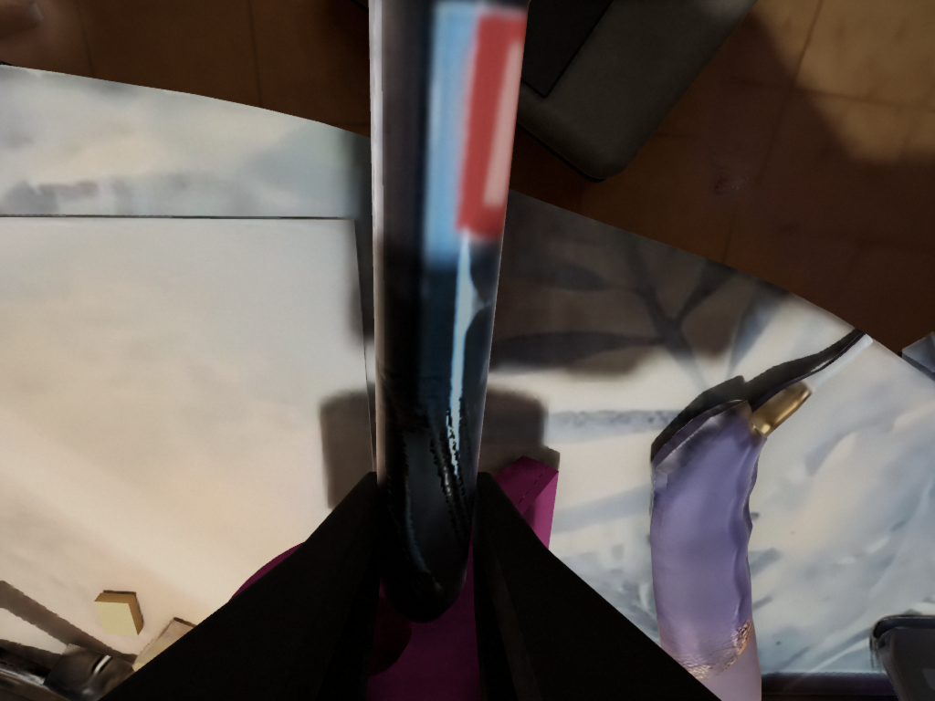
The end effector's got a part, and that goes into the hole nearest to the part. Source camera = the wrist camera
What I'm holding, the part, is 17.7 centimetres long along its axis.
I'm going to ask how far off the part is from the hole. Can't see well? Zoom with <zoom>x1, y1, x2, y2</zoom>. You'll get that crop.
<zoom>140, 171, 670, 701</zoom>
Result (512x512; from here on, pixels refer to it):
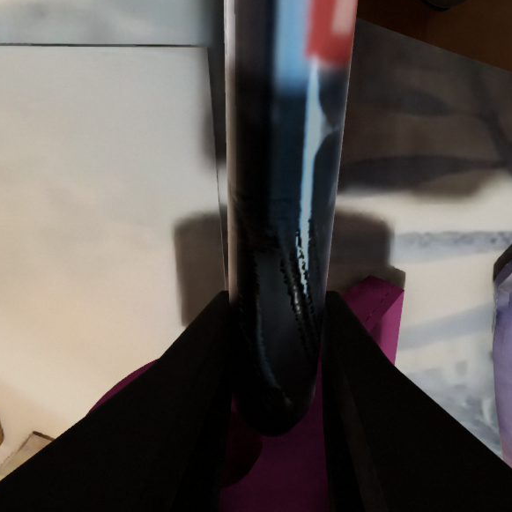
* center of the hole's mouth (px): (218, 446)
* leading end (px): (271, 407)
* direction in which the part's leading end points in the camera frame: [-0.05, 0.89, 0.46]
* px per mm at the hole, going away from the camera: 3.9
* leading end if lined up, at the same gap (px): (216, 408)
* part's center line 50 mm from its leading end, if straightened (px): (272, 207)
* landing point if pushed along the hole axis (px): (271, 445)

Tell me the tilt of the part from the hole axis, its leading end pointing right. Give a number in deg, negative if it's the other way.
-1

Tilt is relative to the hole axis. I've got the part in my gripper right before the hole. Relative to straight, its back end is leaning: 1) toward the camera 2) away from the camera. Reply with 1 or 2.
1

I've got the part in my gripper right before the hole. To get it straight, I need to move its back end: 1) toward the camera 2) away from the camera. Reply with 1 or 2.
2

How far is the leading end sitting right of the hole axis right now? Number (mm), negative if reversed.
12
